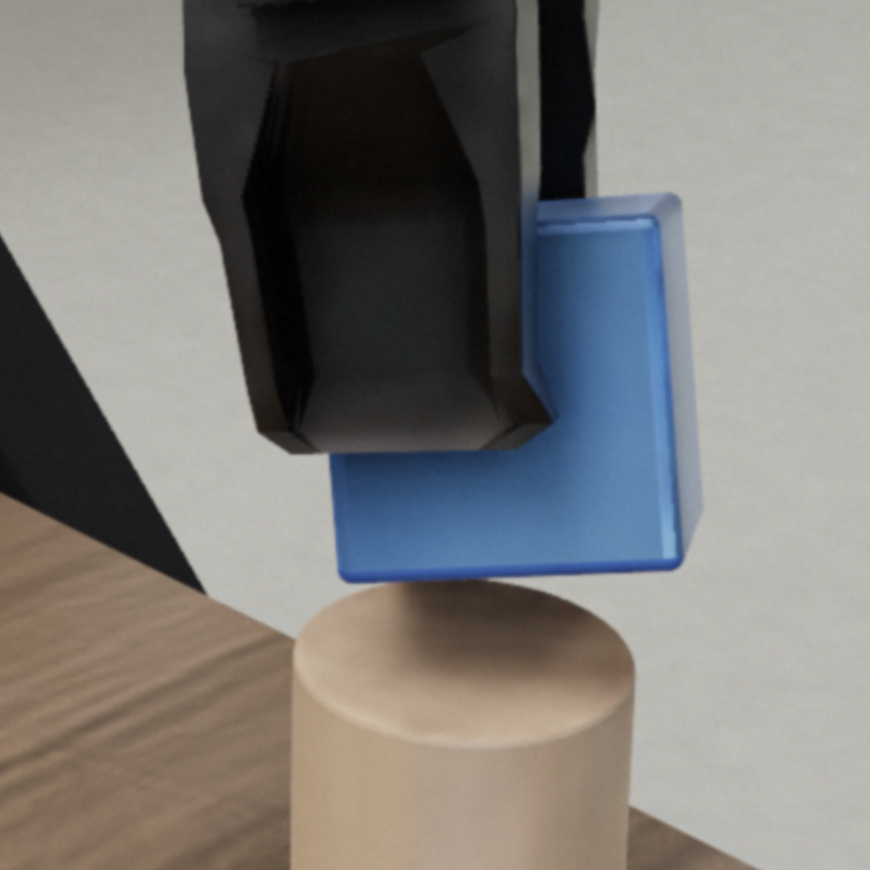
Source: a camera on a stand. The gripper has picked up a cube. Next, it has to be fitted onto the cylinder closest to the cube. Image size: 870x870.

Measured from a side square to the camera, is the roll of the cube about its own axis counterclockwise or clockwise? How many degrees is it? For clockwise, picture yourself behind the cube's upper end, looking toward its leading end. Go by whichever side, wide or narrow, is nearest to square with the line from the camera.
7 degrees clockwise
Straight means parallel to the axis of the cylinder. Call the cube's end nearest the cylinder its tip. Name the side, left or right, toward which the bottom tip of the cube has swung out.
right
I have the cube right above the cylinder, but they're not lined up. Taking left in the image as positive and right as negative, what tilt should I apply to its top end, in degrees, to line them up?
-7°
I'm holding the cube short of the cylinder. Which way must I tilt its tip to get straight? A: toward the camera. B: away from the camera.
B
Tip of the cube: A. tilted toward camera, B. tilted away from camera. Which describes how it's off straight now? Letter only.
A
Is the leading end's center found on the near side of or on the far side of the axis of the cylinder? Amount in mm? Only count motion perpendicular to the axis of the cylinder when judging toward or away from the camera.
4 mm to the far side
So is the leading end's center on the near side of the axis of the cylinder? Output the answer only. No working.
no
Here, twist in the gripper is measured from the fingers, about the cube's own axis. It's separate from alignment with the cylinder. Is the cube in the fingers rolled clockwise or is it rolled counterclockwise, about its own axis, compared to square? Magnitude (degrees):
1 degree clockwise
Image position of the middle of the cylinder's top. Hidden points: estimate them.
x=463, y=654
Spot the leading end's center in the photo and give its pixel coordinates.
x=527, y=550
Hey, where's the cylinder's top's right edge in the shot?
x=637, y=664
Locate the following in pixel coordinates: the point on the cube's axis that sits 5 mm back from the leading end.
x=522, y=492
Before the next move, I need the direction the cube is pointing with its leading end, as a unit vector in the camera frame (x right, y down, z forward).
[0.09, 0.99, 0.07]
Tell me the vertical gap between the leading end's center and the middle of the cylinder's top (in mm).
8
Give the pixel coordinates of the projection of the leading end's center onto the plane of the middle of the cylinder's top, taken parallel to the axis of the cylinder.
x=523, y=635
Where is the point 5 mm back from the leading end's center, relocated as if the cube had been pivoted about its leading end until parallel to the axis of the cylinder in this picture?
x=529, y=497
